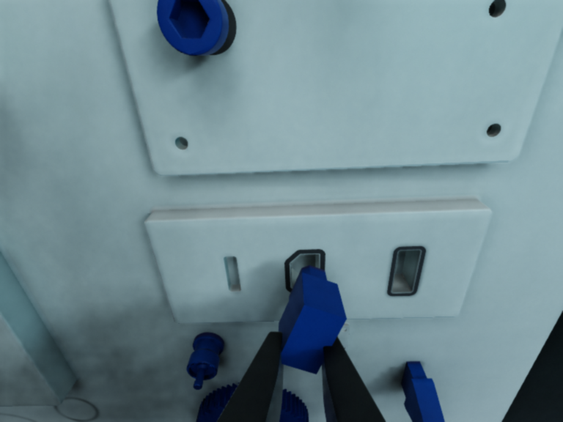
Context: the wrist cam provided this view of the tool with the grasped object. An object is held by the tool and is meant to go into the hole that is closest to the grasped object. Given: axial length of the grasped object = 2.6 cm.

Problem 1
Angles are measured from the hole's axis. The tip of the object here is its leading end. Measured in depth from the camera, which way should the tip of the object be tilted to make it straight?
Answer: Toward the camera
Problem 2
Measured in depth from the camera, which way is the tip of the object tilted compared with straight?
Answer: Away from the camera
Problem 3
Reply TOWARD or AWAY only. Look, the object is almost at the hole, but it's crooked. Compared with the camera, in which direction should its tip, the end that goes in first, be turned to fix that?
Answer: TOWARD
